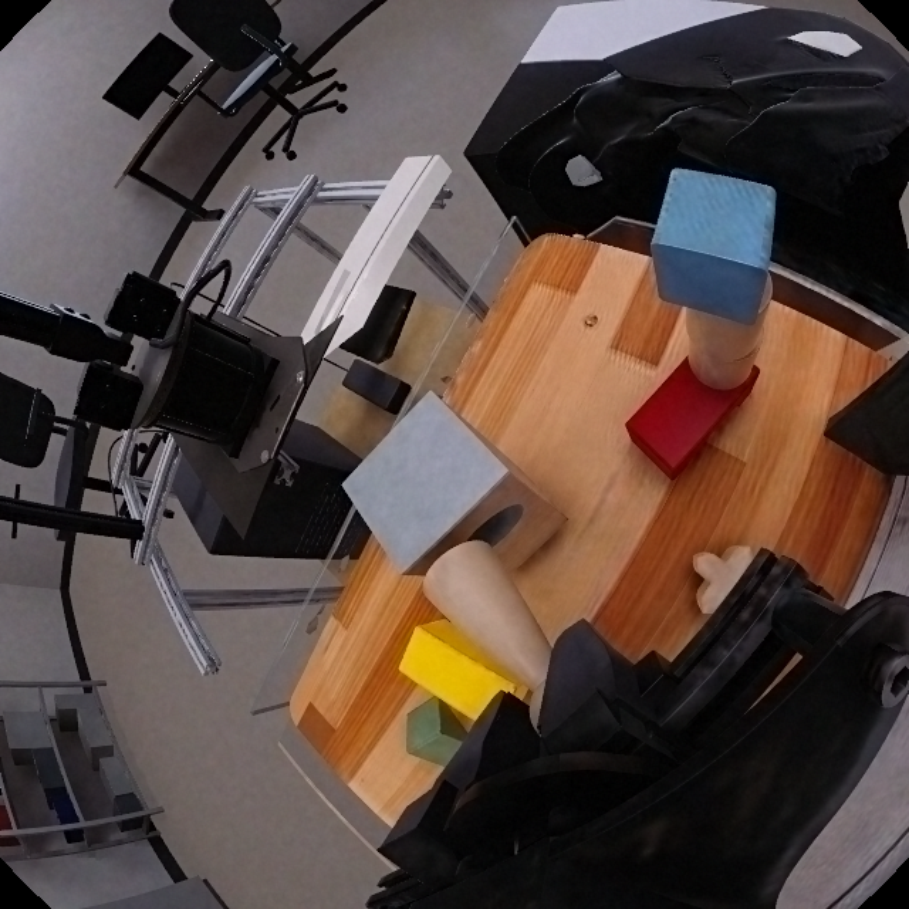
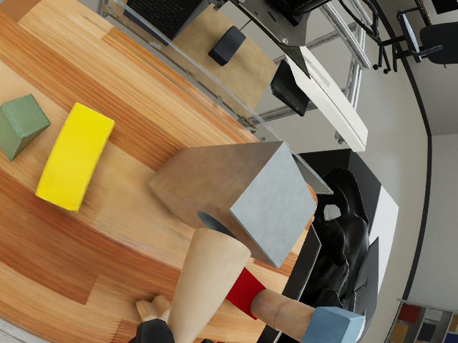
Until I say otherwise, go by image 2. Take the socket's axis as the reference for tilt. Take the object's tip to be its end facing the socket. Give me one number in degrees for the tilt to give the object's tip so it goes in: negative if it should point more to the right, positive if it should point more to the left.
-14°
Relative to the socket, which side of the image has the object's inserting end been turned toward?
Left
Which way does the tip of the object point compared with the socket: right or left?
Left
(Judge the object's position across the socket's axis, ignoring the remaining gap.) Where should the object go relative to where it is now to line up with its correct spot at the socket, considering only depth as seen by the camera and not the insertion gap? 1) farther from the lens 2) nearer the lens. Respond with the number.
1
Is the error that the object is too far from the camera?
No
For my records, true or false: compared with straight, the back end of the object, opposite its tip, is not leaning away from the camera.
True
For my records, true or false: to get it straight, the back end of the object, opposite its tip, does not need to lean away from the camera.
False
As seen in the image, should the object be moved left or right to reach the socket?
Left
